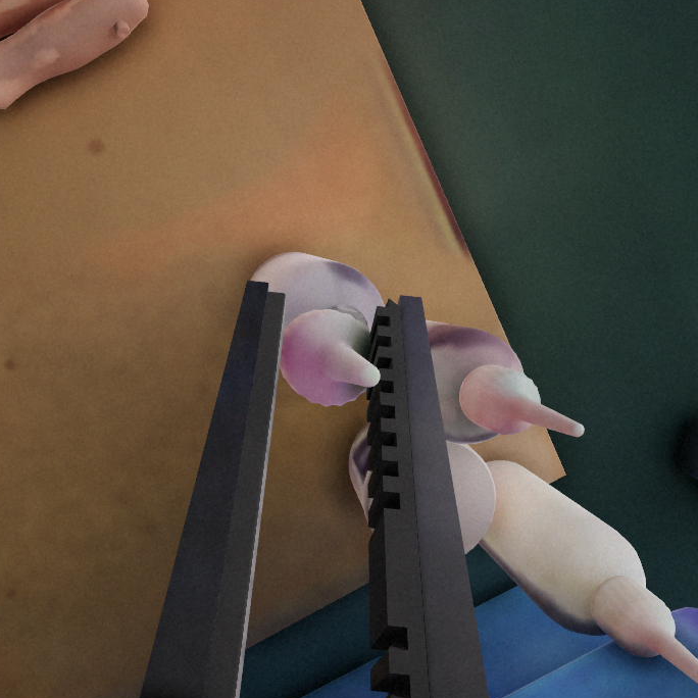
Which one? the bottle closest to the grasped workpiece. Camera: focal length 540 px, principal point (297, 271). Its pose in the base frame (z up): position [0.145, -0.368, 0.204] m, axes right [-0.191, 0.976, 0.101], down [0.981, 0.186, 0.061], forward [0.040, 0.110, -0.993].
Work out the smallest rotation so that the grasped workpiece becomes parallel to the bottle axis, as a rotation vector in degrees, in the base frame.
[0, 8, 0]

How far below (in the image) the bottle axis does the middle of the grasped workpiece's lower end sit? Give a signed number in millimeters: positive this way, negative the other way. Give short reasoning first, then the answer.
Leading end at (320, 353), bottle at (344, 335)
Gap along the axis ≈ 28.4 mm
Pushed straight on, it lands at (303, 328)
Its miss has a component of 7.5 px up in the image
Scale that way ≈ 4.1 px/mm
Offset = 7.5 / 4.1 = 1.8 mm
Answer: -1.8

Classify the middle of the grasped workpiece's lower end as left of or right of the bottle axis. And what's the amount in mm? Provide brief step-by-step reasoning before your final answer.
Leading end at (320, 353), bottle at (344, 335)
Gap along the axis ≈ 28.4 mm
Pushed straight on, it lands at (303, 328)
Its miss has a component of 40.9 px left
Scale that way ≈ 4.09 px/mm
Offset = 40.9 / 4.09 = 10.0 mm
Answer: Left, 10.0 mm

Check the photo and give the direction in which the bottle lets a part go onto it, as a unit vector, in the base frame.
[0.00, 0.00, -1.00]

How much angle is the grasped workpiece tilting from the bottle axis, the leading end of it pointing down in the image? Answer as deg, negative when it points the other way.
8

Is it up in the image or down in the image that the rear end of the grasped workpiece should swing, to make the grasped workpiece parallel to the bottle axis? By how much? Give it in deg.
Down, 8°

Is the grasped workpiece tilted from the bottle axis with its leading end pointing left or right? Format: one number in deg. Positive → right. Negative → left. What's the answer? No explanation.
-1

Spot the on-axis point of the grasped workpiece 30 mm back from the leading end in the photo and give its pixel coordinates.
(357, 370)

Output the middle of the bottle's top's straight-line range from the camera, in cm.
13.3 cm

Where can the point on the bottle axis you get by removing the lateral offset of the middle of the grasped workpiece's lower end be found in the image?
(372, 361)
